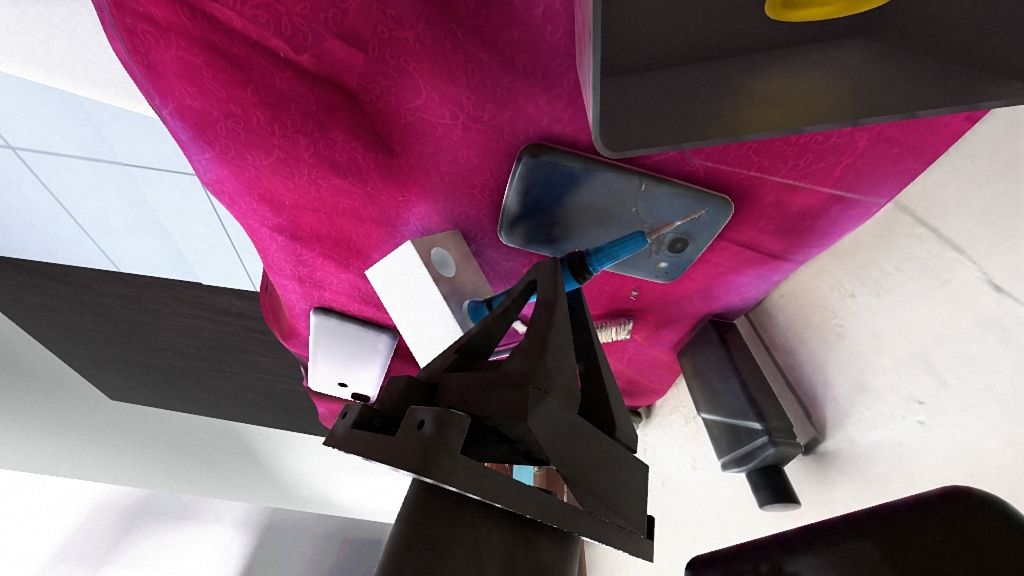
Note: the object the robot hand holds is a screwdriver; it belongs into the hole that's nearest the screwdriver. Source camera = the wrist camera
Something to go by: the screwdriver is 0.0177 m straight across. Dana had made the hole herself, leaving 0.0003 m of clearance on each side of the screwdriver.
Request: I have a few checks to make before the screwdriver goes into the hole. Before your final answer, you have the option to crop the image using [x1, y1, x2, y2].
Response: [430, 280, 530, 380]
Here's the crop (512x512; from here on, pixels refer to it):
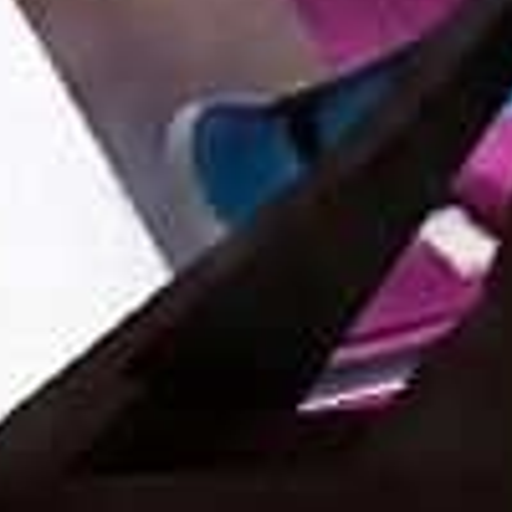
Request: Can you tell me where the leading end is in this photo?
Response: (243, 173)
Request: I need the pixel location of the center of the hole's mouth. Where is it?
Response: (225, 181)
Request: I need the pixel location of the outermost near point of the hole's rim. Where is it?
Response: (178, 203)
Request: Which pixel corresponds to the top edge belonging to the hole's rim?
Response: (189, 106)
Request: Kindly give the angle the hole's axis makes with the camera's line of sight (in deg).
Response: 54°
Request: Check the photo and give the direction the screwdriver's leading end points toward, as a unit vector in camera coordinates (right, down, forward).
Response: [-0.79, 0.37, 0.49]
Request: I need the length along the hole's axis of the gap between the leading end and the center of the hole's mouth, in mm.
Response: 1.4 mm
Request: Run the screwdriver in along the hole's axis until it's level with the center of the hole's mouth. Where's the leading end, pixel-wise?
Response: (233, 177)
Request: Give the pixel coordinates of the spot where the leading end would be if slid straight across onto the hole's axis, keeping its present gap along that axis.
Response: (234, 176)
